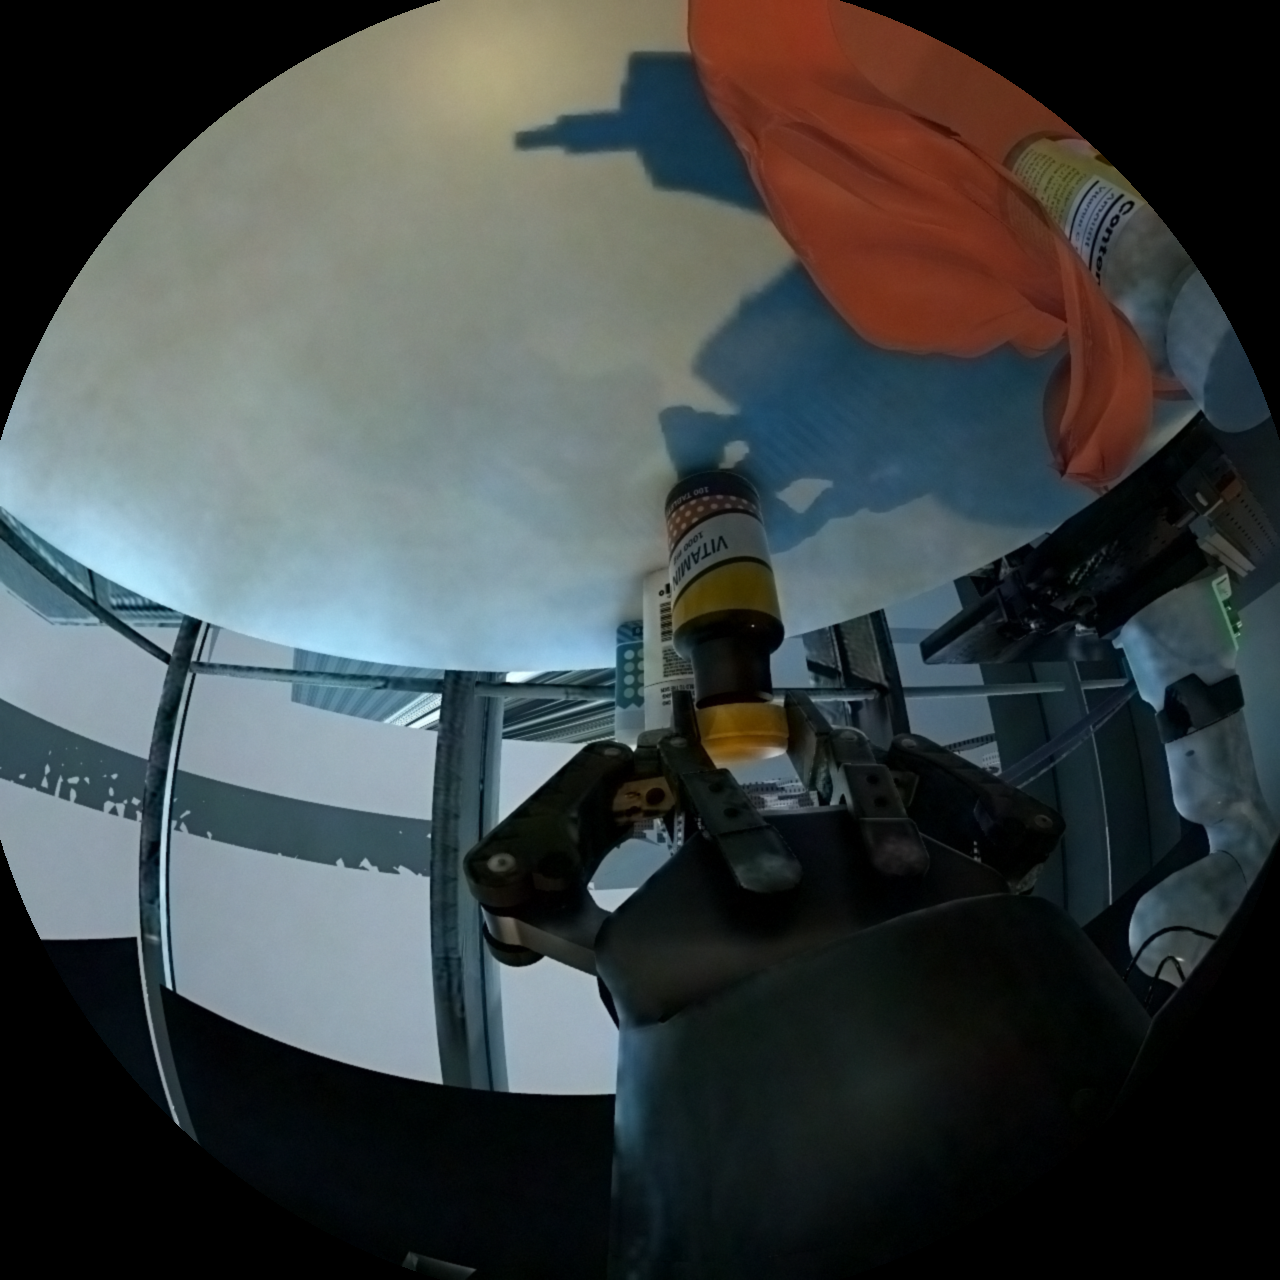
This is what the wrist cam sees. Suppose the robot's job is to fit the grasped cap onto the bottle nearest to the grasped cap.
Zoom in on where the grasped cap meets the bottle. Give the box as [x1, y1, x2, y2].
[670, 600, 860, 790]
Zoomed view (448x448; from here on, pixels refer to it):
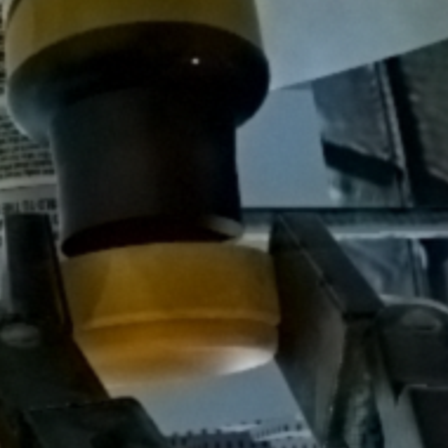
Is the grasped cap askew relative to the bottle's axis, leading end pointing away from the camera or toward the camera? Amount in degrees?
0.4 deg toward
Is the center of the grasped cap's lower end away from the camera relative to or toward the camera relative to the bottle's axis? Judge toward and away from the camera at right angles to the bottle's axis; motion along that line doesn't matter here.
Toward
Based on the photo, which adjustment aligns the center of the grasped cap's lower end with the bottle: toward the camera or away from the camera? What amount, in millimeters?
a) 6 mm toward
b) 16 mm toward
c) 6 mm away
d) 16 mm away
c
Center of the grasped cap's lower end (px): [152, 275]
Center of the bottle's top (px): [152, 242]
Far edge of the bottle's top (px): [154, 265]
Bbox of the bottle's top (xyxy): [59, 214, 244, 266]
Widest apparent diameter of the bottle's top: 186 px
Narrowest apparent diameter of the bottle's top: 49 px
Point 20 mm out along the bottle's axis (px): [161, 359]
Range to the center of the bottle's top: 18.6 cm
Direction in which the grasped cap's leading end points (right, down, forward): [-0.02, -0.92, 0.40]
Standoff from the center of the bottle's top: 7 mm
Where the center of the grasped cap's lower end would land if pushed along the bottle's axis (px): [149, 233]
